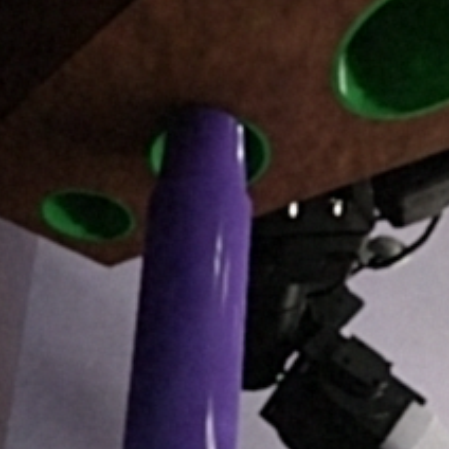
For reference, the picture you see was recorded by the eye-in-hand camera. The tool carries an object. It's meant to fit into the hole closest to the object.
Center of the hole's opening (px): (207, 159)
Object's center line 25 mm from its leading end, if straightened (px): (200, 214)
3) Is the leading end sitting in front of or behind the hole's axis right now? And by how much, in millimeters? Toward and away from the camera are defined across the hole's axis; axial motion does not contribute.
12 mm in front
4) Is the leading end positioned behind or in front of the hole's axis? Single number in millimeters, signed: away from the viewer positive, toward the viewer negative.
-12
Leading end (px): (204, 136)
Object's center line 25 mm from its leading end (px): (198, 214)
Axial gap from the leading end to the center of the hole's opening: 1 mm
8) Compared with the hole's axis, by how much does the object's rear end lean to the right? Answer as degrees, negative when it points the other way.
-1
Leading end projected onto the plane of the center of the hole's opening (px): (204, 133)
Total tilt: 1°
